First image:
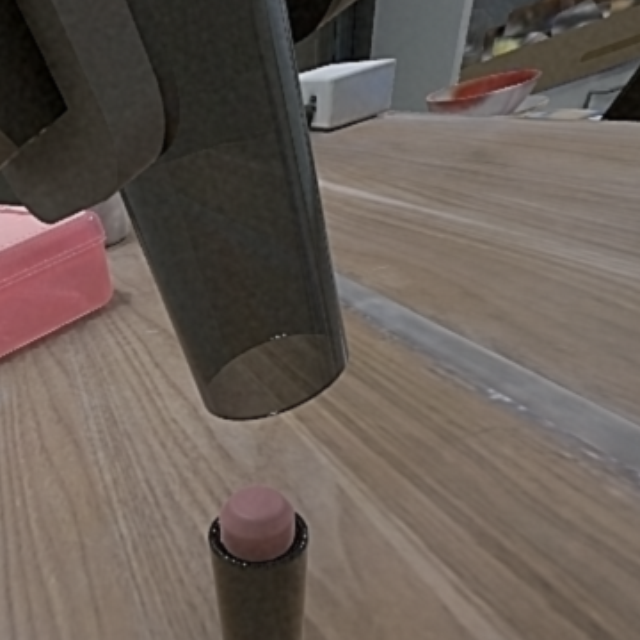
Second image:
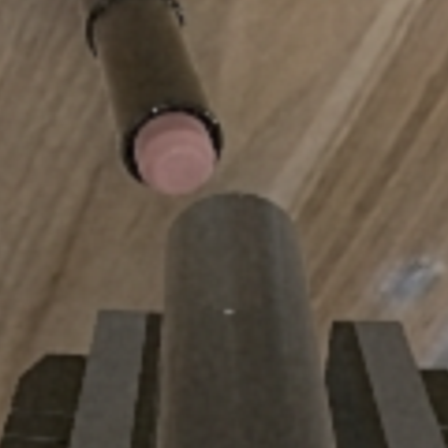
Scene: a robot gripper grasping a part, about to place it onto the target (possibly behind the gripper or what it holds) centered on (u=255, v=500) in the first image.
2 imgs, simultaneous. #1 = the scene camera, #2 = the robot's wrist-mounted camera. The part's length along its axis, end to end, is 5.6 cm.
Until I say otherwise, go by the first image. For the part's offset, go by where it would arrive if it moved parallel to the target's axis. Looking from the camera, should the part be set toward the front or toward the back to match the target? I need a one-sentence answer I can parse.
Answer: It should be set toward the front.
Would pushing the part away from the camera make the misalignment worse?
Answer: Yes
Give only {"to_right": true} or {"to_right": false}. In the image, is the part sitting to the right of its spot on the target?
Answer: {"to_right": true}
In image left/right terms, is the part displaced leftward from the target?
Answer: No
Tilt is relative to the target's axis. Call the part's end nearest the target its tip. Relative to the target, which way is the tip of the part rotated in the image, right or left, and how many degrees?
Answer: Right, 13 degrees
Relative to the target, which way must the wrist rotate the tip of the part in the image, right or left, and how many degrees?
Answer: Left, 13 degrees
